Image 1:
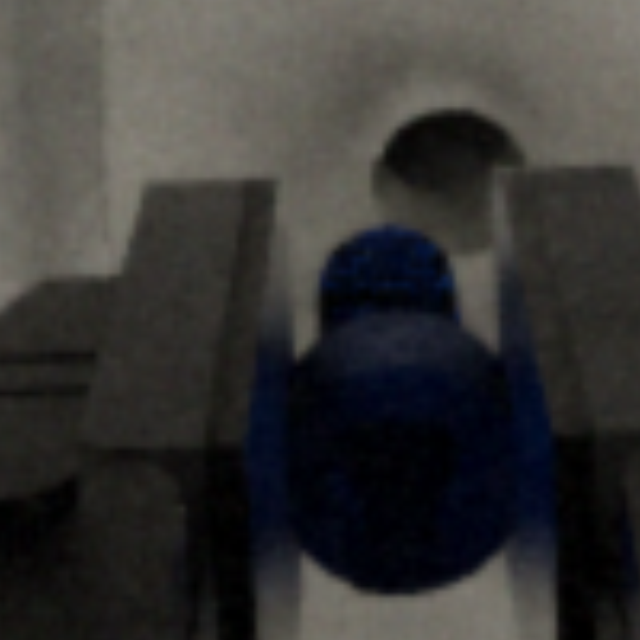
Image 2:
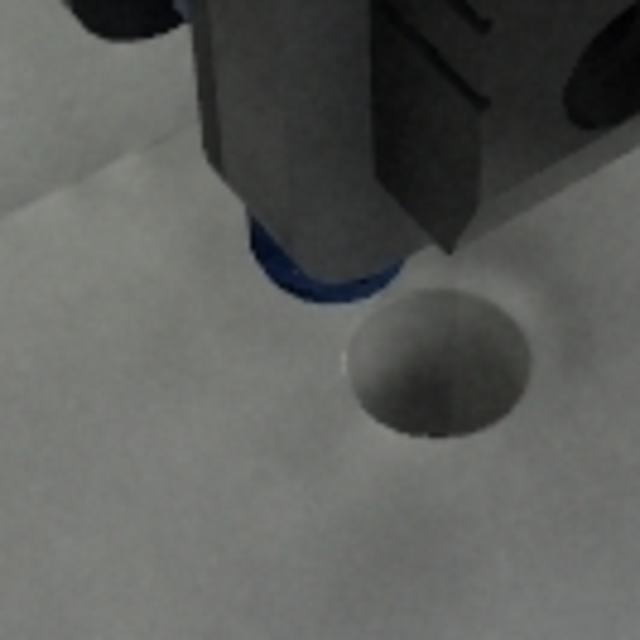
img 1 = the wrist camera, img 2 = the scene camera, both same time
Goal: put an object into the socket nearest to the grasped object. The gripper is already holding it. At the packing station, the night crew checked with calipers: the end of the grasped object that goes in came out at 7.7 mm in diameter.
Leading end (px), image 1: (386, 289)
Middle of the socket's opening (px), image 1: (450, 186)
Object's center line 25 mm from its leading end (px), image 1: (402, 471)
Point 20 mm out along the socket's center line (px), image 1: (470, 304)
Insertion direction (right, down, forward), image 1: [-0.06, -0.36, 0.93]
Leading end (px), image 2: (329, 240)
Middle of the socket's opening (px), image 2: (437, 359)
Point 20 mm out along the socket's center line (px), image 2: (437, 98)
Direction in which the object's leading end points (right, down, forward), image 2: [0.10, 0.59, 0.80]
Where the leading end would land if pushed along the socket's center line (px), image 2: (334, 337)
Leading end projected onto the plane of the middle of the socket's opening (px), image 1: (382, 243)
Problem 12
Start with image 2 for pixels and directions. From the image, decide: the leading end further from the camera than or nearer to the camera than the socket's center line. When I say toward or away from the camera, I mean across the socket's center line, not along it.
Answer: Further
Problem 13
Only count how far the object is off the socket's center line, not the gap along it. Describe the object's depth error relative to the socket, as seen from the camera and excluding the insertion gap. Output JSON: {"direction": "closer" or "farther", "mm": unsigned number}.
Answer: {"direction": "farther", "mm": 1.5}
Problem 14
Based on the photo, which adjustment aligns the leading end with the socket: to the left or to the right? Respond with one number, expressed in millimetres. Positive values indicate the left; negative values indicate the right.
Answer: -5.1
